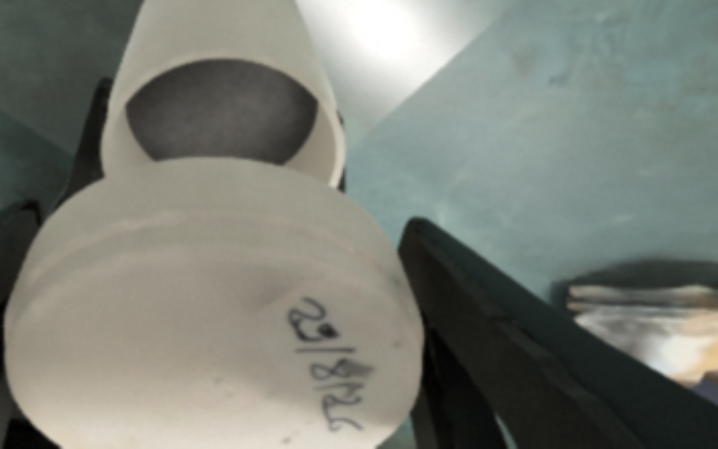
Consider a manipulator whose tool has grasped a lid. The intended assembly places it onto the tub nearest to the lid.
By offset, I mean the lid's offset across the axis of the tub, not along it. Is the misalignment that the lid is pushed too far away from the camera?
Yes
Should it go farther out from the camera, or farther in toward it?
Farther in toward the camera, 4.4 mm.
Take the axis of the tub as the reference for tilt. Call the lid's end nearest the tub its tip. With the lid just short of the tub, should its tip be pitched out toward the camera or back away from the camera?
Back away from the camera
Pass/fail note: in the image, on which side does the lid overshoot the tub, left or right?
Left
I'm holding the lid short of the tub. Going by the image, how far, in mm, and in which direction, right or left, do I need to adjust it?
2.4 mm, right
